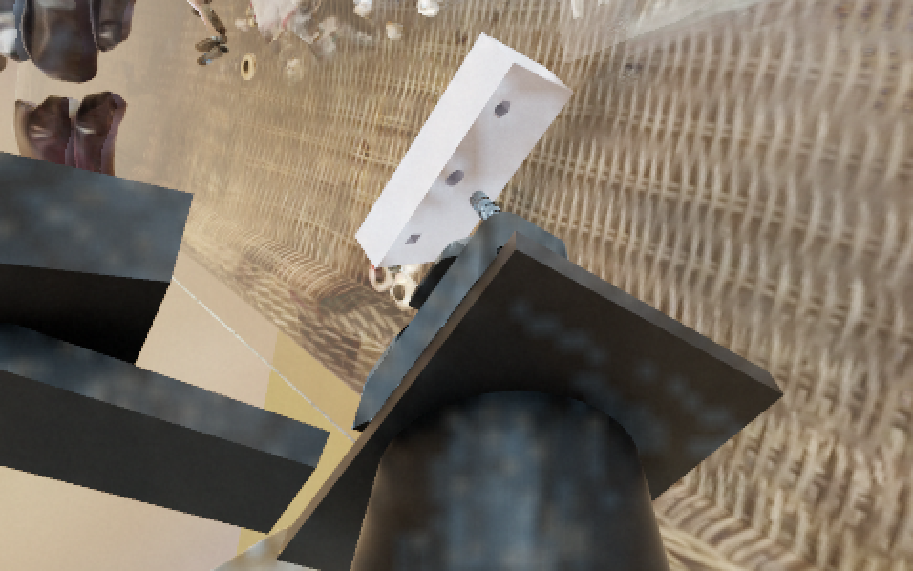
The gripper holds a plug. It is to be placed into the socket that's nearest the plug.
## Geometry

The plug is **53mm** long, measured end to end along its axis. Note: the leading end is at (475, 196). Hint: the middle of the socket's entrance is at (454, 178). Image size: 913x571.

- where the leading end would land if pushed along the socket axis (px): (458, 176)
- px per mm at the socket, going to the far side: 1.2

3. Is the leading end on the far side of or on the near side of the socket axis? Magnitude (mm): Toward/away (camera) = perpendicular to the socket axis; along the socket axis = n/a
far side, 0.5 mm
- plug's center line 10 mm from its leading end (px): (487, 210)
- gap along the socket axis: 14.2 mm
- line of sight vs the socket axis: 56°
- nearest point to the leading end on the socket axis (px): (471, 198)
